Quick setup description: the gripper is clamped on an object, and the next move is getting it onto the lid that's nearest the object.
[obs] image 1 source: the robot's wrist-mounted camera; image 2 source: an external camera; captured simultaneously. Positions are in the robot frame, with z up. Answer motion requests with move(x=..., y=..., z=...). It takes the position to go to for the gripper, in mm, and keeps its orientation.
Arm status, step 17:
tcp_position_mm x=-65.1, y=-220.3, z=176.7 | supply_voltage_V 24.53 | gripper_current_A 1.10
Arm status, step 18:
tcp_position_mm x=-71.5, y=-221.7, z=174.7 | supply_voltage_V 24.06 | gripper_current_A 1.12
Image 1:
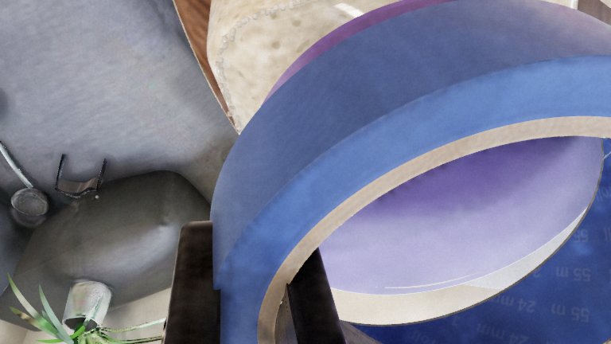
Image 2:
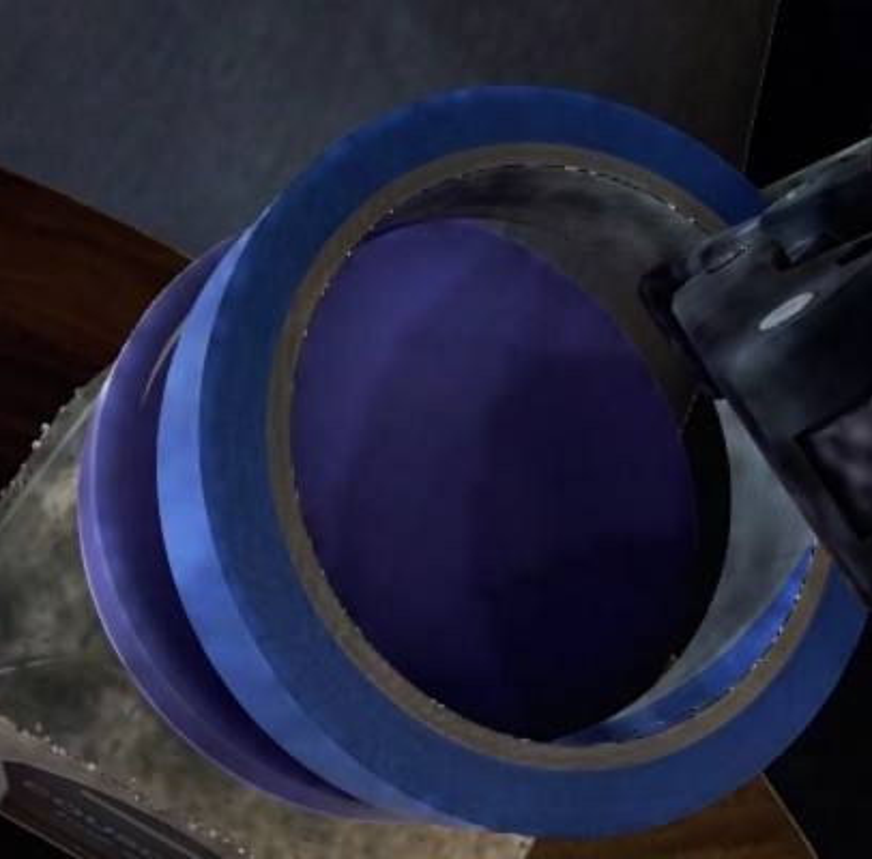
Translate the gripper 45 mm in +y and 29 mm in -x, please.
move(x=-100.5, y=-176.7, z=174.7)
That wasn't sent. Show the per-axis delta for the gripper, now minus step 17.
x=-6.4, y=-1.4, z=-2.0
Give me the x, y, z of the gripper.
x=-71.5, y=-221.7, z=174.7
